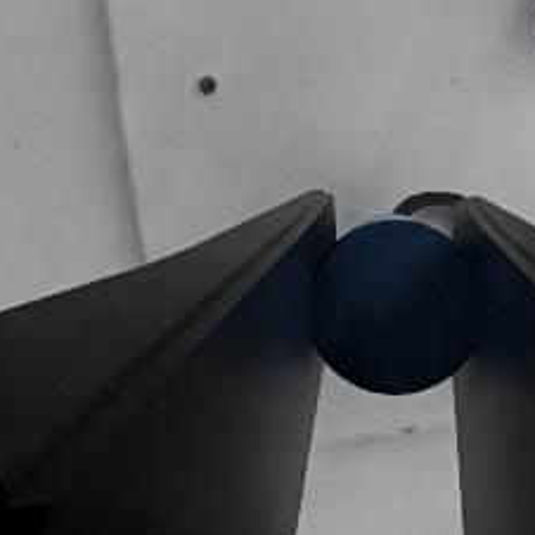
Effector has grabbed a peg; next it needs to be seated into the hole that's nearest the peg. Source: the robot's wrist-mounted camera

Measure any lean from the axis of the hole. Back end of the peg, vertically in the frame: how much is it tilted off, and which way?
4.0°, up

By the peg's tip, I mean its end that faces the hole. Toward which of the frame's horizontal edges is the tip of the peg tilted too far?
Toward the bottom edge

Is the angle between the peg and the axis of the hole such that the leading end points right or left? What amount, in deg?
0.7° right
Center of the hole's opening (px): (438, 251)
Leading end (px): (390, 262)
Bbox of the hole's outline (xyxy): [392, 205, 484, 297]
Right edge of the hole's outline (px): (485, 251)
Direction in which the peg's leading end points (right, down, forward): [0.02, 0.03, 1.00]
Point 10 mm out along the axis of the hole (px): (444, 260)
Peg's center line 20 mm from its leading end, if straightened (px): (393, 286)
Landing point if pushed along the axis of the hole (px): (389, 251)
